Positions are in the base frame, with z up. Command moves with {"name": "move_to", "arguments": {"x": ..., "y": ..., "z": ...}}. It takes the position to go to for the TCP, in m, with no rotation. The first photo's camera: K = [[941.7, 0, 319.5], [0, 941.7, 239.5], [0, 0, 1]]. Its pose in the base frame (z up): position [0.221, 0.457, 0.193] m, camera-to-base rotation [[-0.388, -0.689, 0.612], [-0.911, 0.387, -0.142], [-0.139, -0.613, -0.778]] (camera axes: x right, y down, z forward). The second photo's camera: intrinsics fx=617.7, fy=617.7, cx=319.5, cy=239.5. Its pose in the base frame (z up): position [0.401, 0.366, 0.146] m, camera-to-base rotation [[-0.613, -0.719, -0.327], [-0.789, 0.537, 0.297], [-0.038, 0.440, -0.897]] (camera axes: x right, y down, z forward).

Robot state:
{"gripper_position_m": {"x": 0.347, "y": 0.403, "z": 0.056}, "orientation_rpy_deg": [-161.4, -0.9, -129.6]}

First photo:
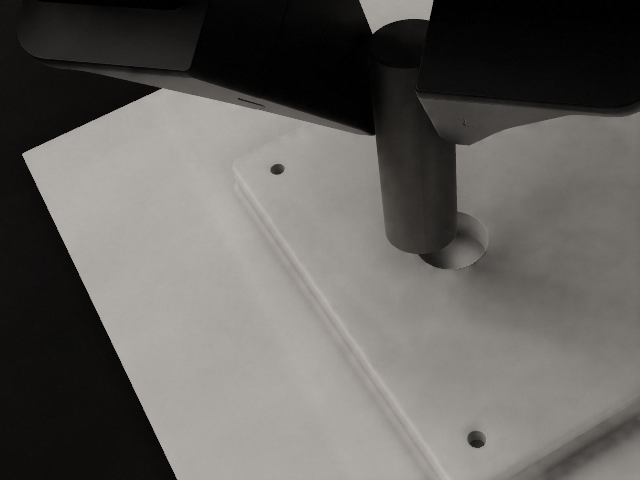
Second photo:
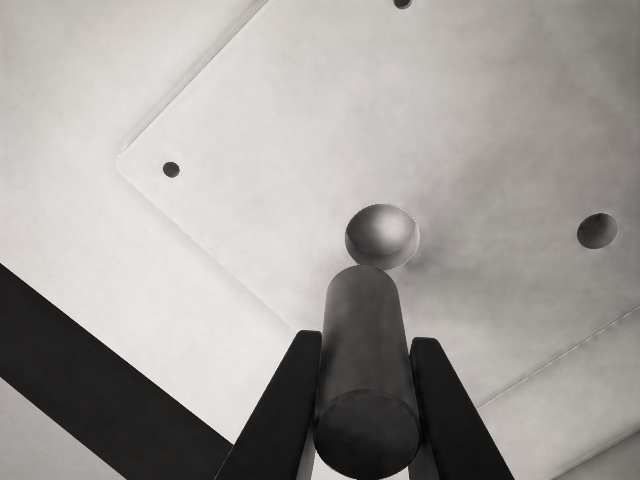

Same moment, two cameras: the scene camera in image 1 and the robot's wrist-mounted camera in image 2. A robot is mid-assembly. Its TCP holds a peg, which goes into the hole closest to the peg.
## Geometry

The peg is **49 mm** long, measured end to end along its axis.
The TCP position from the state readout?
{"x": 0.347, "y": 0.403, "z": 0.056}

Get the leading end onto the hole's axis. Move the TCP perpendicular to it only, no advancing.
{"name": "move_to", "arguments": {"x": 0.351, "y": 0.394, "z": 0.056}}

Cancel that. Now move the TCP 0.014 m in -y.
{"name": "move_to", "arguments": {"x": 0.347, "y": 0.389, "z": 0.056}}
